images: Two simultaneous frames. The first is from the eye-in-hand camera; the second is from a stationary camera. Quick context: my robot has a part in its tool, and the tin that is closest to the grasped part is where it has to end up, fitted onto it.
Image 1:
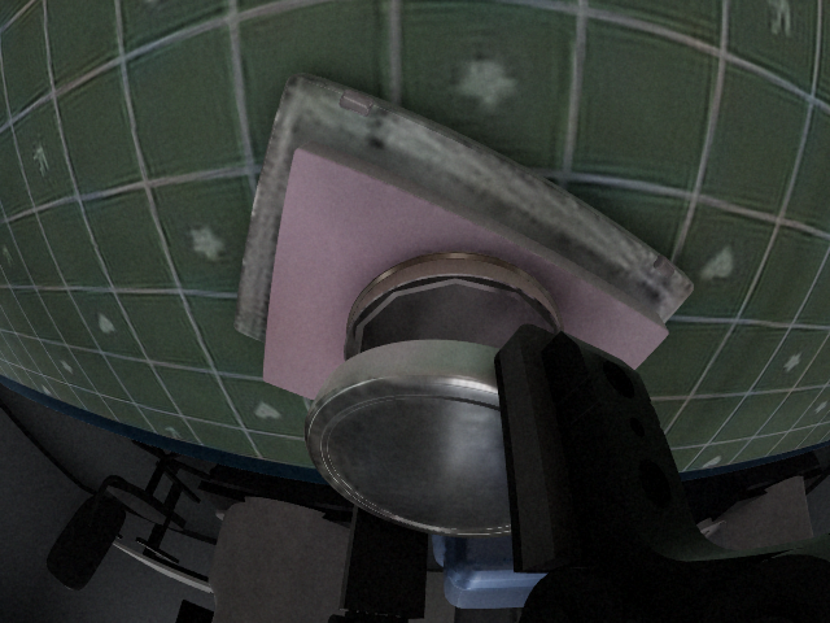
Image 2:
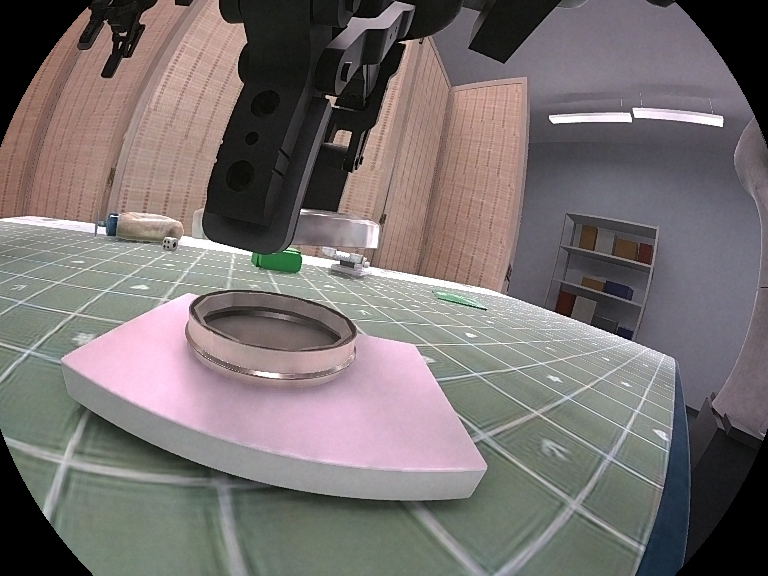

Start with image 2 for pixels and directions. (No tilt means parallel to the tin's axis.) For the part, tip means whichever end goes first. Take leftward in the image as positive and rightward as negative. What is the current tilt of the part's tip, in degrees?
-7°
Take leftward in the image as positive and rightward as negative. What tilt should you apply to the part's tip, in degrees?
7°
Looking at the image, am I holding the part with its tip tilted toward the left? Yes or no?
No
